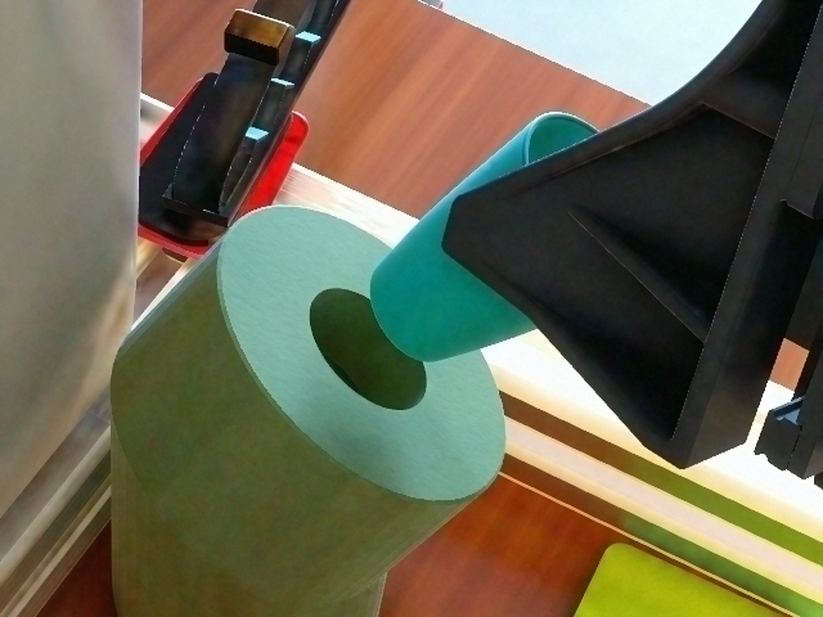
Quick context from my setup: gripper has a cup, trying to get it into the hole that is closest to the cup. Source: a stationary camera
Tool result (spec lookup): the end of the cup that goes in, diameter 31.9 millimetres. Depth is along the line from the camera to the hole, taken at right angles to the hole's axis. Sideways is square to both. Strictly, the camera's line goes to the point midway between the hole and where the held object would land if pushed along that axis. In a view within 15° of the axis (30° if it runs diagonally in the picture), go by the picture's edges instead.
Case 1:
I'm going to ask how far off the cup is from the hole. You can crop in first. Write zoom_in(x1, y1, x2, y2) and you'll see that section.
zoom_in(260, 160, 560, 460)
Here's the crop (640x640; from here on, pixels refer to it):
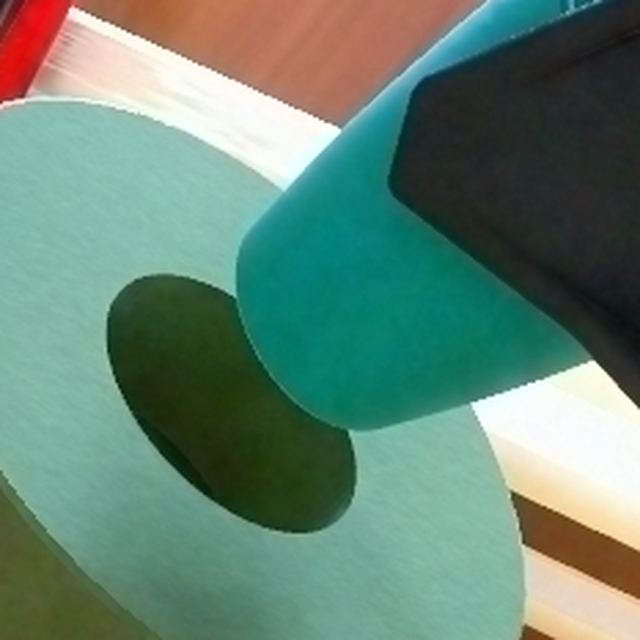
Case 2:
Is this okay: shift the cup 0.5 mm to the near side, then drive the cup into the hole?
No. Tilt the cup's back end 9° toward the top of the picture and 6° to the far side, pivoting on its leading end. Then make that move, and slide it straight in.
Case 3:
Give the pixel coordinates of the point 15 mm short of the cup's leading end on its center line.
(422, 261)
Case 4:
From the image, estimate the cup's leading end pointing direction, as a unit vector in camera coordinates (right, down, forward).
[-0.68, 0.42, 0.60]
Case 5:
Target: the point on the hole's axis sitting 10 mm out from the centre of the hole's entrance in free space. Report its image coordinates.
(293, 345)
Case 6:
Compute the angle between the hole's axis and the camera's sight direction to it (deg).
57°
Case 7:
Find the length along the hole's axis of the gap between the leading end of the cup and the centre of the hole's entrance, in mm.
13.7 mm
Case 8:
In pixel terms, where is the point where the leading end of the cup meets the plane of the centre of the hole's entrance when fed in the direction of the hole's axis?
(236, 401)
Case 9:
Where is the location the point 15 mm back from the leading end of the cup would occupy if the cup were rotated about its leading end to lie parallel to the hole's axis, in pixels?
(414, 236)
